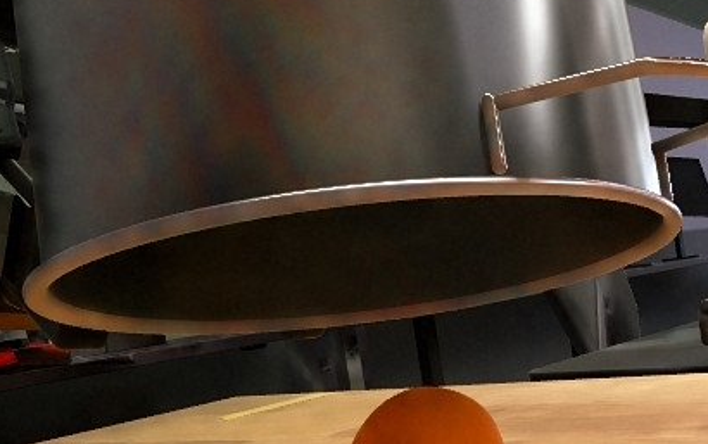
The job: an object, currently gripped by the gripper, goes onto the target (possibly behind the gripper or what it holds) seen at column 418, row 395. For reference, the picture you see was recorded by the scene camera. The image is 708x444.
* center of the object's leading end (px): [385, 281]
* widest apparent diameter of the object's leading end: 664 px
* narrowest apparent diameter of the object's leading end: 124 px
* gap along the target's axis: 17.6 mm
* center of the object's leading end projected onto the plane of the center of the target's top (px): [403, 389]

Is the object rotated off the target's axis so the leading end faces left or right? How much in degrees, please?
left, 1°

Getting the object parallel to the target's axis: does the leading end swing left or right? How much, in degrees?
right, 1°

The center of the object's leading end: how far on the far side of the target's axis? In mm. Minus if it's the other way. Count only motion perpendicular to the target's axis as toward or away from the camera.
+11.6

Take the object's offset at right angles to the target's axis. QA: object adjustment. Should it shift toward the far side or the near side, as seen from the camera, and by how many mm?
Near side, 11.6 mm

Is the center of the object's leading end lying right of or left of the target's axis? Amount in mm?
left, 2.1 mm

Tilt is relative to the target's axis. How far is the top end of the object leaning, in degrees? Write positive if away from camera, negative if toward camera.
+10°

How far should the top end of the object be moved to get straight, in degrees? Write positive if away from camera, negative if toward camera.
-10°
